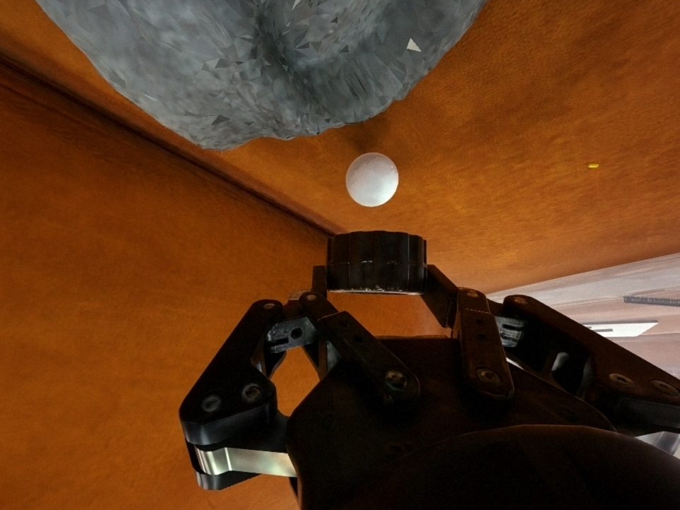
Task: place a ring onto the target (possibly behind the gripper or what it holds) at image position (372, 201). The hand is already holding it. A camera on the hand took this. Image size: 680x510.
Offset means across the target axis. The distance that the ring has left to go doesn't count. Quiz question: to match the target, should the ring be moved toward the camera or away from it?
Away from it
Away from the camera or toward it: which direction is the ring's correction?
Away from the camera.
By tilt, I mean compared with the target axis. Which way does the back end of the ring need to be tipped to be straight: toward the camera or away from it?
The back end needs to be tipped toward the camera.
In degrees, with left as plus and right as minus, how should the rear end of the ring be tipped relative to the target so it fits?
-4°
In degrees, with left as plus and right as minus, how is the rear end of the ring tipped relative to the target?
+4°
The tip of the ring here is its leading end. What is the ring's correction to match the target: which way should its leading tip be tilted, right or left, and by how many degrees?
Left, 4 degrees
